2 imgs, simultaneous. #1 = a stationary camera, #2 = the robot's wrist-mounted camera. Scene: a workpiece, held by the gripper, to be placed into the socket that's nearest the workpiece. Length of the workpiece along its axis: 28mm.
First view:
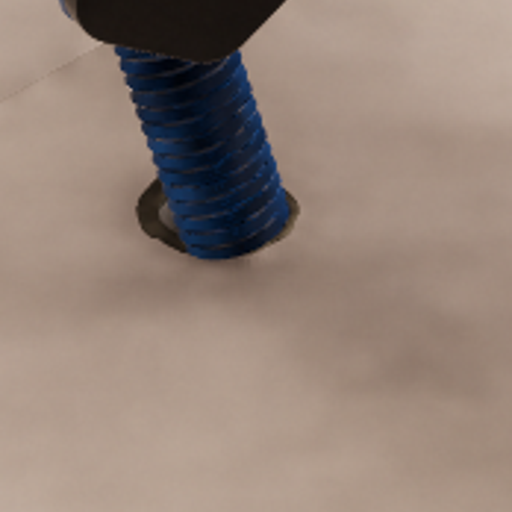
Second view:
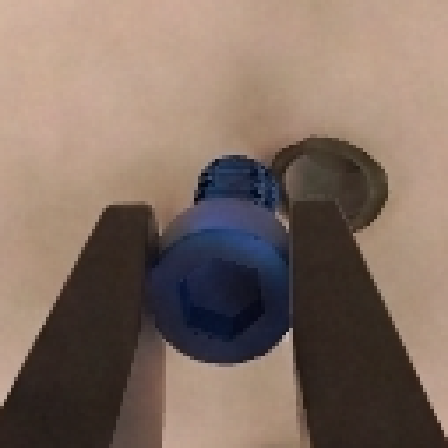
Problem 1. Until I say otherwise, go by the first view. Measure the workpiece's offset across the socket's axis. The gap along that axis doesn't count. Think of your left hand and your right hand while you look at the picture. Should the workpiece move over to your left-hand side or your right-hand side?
It should move over to the left-hand side.
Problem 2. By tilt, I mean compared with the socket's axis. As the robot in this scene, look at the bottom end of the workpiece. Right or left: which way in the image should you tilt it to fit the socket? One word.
left
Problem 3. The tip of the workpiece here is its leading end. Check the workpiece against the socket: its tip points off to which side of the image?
Right
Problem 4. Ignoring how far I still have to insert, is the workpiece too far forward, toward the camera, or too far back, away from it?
It's too far forward.
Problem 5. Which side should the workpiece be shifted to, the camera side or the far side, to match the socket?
The far side, 8.5 mm.
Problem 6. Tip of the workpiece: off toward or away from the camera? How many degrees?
Toward, 4°
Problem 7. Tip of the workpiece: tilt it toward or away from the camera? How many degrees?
Away, 4°
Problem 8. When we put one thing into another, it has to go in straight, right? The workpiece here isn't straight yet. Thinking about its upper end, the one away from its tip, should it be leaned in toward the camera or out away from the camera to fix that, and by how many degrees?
In toward the camera, 4 degrees.
